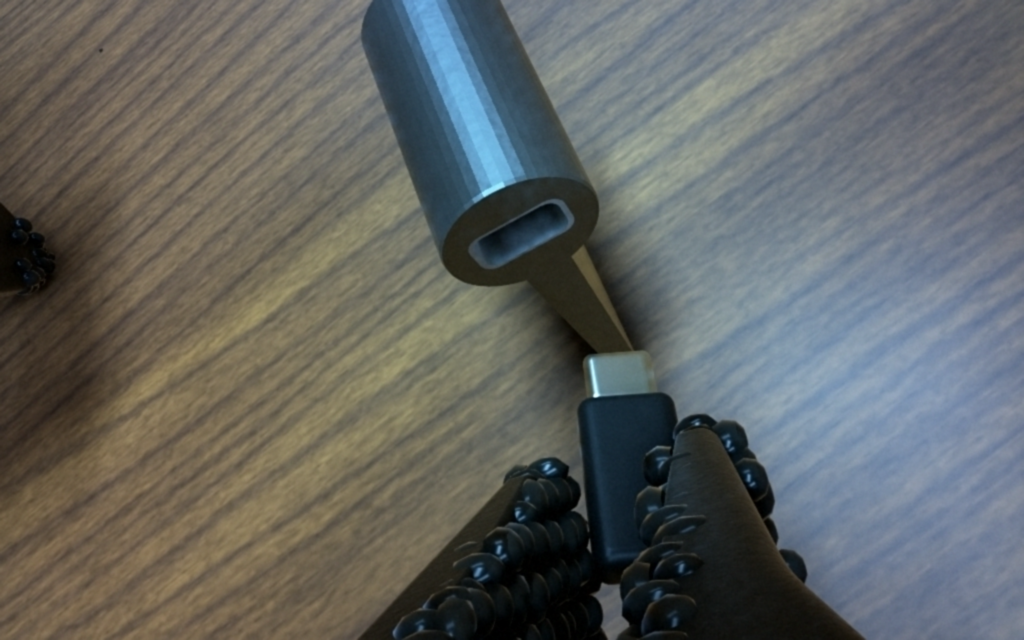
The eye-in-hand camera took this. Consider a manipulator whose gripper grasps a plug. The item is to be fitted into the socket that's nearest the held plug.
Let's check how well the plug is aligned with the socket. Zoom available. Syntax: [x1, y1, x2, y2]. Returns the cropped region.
[400, 170, 830, 600]
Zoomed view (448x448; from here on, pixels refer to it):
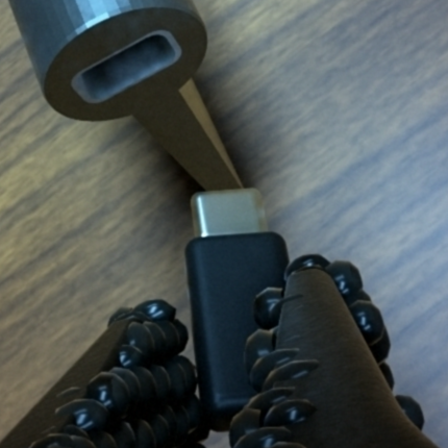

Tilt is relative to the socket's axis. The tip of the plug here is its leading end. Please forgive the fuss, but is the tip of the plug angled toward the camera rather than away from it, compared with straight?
No

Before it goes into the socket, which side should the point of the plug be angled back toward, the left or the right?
It should be angled back toward the left.

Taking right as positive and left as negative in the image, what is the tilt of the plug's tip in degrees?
12°

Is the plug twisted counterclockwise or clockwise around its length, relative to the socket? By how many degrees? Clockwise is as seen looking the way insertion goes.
Clockwise, 21°

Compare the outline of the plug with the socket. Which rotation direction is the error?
Clockwise

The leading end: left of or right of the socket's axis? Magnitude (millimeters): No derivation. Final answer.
Right, 5 mm

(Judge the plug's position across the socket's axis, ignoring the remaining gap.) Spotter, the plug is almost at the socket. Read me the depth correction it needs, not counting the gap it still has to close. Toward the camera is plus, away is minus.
+6 mm

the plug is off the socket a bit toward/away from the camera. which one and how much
away, 6 mm

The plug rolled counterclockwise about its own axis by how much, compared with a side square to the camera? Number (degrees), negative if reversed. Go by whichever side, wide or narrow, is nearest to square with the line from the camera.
-7
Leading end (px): (224, 192)
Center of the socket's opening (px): (126, 67)
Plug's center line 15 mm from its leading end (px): (241, 300)
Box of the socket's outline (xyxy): [72, 29, 179, 103]
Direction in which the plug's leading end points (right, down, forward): [-0.05, -0.74, 0.67]
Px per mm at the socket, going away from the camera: 4.7
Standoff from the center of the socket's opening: 18 mm
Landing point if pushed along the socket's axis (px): (171, 76)
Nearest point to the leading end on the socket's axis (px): (178, 188)
